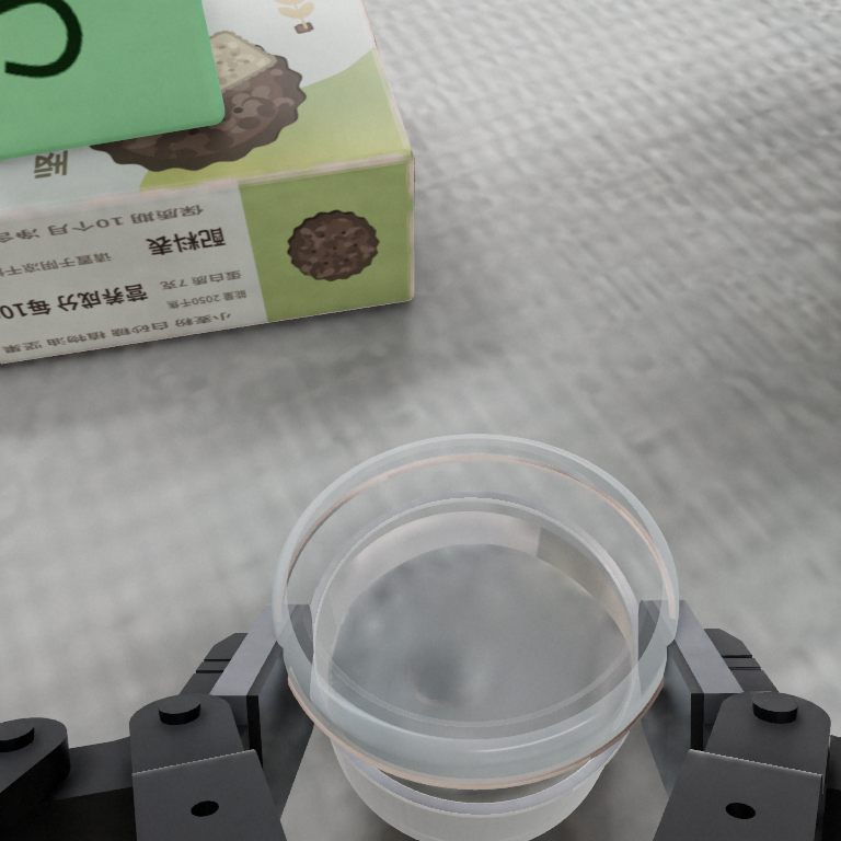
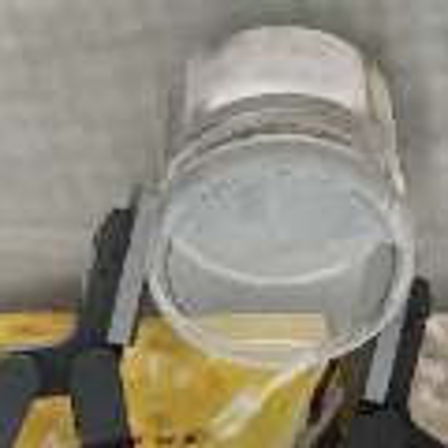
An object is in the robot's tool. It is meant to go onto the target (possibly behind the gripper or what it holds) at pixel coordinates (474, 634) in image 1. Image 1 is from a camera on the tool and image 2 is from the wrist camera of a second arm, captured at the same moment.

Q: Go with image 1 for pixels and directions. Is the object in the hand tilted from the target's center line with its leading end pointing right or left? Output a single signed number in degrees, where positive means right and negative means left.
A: 3.8

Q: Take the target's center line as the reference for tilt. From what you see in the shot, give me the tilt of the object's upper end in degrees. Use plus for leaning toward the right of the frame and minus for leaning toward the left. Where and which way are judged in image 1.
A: -3.8°

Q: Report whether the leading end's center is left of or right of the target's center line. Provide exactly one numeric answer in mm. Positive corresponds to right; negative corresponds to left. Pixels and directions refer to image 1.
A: -0.6

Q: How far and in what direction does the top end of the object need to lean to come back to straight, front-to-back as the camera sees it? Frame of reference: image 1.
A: 10.4° toward the camera

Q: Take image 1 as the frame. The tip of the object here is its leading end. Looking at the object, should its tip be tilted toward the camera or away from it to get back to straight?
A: away
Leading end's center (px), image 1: (473, 598)
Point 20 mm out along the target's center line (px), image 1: (478, 580)
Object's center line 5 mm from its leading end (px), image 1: (472, 578)
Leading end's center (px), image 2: (278, 248)
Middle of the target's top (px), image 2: (279, 204)
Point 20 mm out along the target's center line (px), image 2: (282, 265)
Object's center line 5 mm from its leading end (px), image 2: (279, 260)
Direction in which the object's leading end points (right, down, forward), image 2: [0.05, -0.61, 0.79]
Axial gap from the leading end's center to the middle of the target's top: 14.4 mm
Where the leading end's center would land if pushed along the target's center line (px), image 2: (277, 204)
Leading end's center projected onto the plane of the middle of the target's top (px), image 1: (470, 635)
